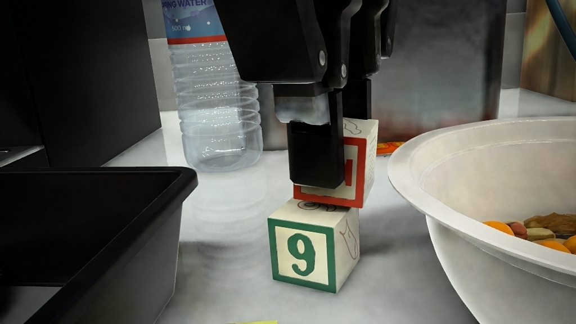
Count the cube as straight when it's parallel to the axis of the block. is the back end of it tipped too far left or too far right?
right

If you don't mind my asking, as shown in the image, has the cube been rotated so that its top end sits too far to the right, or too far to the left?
Its top end sits 4.0° too far to the right.

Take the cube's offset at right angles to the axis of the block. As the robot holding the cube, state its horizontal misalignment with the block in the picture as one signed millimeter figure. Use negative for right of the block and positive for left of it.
-9.6 mm

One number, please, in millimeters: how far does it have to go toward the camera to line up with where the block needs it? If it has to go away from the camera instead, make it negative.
+8.7 mm

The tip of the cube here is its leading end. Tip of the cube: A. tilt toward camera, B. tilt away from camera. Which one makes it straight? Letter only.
A

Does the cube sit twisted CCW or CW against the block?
It sits twisted 7.8° CCW.
